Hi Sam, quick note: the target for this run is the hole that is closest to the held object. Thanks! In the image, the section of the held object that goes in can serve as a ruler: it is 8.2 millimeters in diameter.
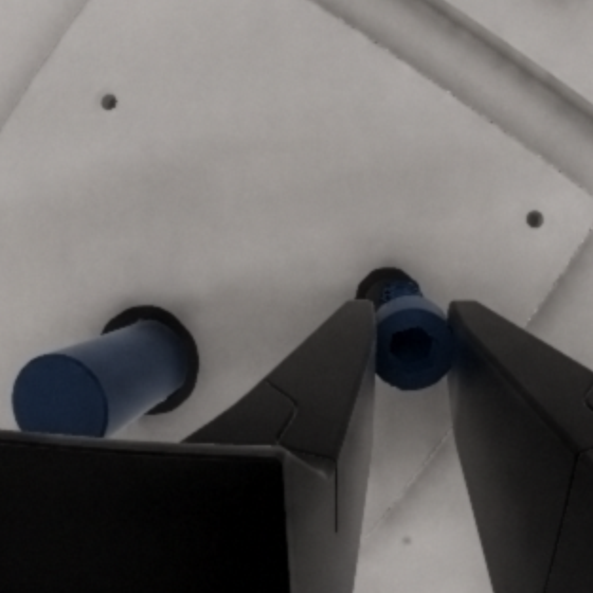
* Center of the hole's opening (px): (388, 301)
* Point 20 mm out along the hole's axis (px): (389, 311)
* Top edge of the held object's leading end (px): (401, 279)
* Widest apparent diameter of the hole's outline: 47 px
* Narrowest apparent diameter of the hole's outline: 46 px

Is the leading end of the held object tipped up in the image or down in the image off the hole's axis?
Up

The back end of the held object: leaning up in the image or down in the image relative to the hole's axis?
Down
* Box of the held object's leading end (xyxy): [378, 279, 423, 322]

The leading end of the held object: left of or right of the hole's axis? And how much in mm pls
Right, 2 mm
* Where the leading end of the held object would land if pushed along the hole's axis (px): (400, 299)
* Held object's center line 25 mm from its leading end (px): (410, 343)

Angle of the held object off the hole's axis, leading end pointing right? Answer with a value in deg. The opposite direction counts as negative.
-1.8
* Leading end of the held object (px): (400, 301)
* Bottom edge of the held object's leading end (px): (400, 323)
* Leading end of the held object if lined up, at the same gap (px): (389, 303)

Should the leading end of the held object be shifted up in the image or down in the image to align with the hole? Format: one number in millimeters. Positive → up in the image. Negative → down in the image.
0

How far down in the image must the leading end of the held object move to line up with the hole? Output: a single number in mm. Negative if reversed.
0
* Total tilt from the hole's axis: 10.3°
